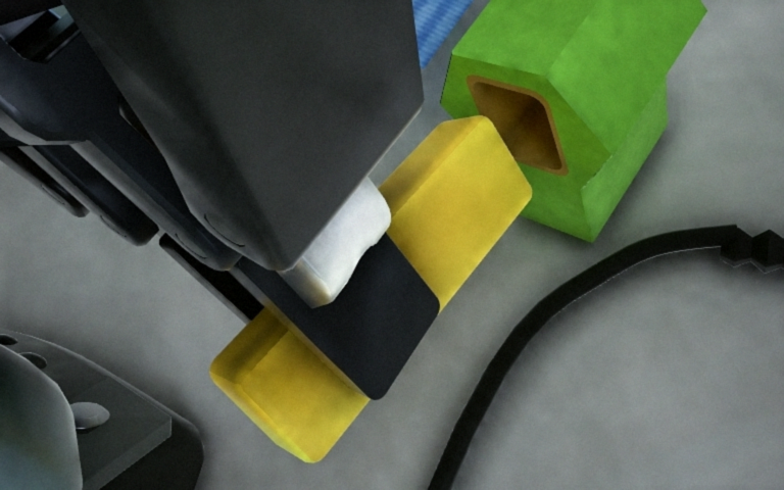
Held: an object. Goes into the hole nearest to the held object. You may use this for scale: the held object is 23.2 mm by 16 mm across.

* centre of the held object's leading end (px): (490, 155)
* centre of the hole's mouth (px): (518, 127)
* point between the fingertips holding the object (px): (361, 334)
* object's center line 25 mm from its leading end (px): (423, 231)
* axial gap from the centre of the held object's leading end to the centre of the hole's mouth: 0.0093 m
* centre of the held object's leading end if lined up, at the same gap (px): (496, 159)
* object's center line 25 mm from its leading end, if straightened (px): (427, 244)
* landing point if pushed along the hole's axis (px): (512, 123)

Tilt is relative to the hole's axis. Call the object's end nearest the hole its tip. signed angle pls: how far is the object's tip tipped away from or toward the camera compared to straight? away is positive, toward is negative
+11°

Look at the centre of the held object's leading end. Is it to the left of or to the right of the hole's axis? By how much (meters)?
0.0015 m left

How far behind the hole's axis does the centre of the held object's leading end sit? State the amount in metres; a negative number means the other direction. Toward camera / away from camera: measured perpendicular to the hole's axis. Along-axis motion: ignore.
0.0000

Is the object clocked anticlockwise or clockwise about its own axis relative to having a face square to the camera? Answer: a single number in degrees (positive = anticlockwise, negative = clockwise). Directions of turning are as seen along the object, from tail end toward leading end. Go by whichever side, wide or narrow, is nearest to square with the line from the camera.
-28

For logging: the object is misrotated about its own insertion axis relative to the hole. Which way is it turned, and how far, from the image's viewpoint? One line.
counterclockwise 25 degrees

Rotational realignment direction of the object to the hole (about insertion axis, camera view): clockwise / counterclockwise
clockwise

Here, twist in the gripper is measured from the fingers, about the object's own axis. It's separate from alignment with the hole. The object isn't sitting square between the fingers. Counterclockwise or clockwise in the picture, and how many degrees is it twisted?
Counterclockwise, 8°

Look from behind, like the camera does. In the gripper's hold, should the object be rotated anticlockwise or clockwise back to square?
It should be rotated clockwise by 8 degrees.
